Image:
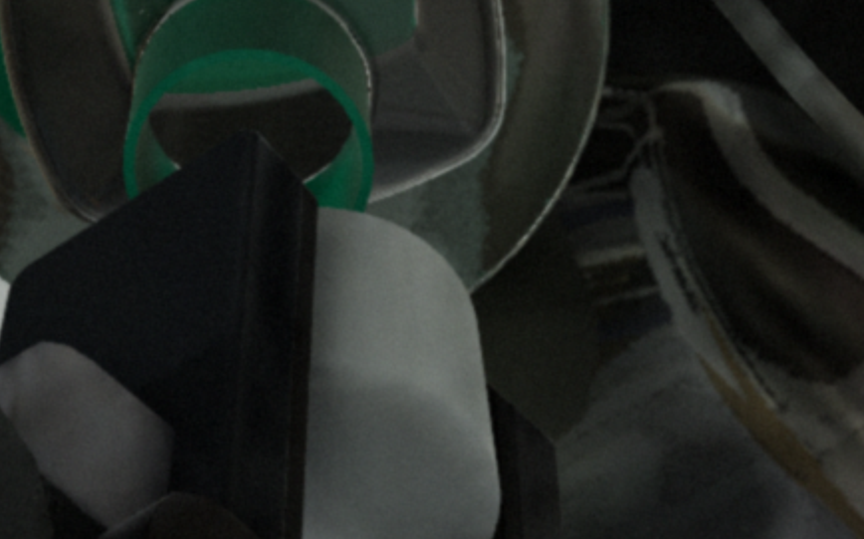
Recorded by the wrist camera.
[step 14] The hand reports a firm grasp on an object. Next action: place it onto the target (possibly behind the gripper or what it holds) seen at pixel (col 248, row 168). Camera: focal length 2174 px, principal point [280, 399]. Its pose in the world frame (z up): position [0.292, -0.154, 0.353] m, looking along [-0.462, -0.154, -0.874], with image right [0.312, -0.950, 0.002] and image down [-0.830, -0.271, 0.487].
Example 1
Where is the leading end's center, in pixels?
[310, 347]
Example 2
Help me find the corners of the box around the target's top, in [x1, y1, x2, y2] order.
[124, 50, 374, 282]
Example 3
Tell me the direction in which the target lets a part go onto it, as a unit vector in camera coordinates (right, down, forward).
[0.00, -0.49, 0.87]
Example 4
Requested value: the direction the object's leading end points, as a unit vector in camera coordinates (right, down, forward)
[-0.02, -0.61, 0.79]
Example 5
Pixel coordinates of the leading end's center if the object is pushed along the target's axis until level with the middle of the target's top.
[305, 188]
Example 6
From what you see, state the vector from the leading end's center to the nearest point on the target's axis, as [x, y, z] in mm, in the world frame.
[0.2, 4.9, 0.0]
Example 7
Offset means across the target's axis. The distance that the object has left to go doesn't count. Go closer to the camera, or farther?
Closer.
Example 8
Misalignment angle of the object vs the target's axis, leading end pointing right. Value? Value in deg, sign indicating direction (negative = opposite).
-1
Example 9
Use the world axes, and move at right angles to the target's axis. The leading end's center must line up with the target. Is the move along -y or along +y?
+y
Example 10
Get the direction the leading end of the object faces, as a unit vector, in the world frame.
[0.13, 0.06, -0.99]
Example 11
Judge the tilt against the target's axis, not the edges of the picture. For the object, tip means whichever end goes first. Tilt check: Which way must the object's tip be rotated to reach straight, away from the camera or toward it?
The tip must be rotated 8° away from the camera.
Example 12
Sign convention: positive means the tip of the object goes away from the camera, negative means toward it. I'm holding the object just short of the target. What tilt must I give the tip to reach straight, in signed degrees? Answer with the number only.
8
